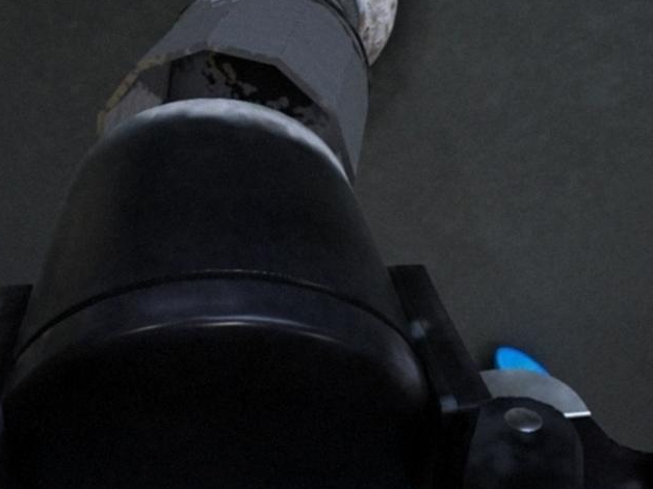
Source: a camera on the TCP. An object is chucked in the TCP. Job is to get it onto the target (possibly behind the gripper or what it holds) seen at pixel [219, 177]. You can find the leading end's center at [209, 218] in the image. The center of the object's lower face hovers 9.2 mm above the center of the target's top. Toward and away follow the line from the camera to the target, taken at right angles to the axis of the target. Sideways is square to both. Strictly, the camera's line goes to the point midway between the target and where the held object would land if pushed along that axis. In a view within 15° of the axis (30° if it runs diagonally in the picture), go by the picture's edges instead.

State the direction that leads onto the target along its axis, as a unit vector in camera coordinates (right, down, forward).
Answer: [0.21, -0.55, 0.81]
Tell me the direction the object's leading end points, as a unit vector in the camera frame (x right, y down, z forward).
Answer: [-0.02, -0.74, 0.68]
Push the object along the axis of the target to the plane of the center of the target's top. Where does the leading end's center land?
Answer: [220, 196]
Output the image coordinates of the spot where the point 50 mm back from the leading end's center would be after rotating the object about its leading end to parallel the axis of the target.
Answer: [122, 396]
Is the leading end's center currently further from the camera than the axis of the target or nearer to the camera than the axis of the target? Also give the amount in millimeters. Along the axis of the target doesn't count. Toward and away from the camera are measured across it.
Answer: further, 3.4 mm
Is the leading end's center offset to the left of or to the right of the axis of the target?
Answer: right
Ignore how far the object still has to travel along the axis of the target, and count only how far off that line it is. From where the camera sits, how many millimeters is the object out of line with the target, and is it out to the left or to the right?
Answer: 1.7 mm, to the right
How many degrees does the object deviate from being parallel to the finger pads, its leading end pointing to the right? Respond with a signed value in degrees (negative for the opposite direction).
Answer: +0.6
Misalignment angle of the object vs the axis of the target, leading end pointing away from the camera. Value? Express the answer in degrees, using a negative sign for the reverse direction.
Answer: -7.3
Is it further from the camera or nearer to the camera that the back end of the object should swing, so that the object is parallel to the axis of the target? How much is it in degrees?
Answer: nearer, 7.3 degrees
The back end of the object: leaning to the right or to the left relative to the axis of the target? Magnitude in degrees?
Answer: right, 17.3 degrees
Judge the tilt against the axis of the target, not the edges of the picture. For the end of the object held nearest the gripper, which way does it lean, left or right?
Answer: right
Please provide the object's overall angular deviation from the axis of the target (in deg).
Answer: 18.8 degrees
